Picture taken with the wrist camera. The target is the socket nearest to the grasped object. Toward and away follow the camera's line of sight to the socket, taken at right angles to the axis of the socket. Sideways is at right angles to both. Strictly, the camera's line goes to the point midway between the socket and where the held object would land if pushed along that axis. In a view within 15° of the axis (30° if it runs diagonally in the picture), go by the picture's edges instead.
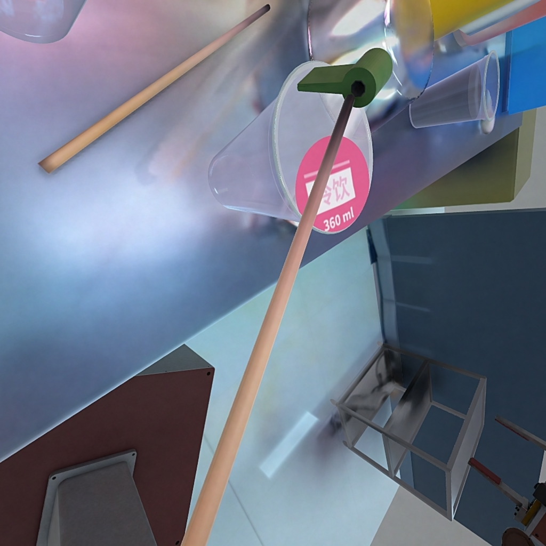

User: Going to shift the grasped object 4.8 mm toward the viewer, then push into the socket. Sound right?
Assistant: No. Swing the grasped object's back end 15 degrees to the left, pivoting on its leading end. Then make that move, and guide it straight in.
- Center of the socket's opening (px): [358, 88]
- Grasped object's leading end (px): [350, 98]
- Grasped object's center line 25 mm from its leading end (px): [337, 135]
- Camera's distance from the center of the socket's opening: 15.5 cm
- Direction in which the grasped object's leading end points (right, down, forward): [0.33, -0.89, 0.32]
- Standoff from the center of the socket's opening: 1.8 mm
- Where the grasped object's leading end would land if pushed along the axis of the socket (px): [351, 97]
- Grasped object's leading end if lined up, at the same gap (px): [356, 90]
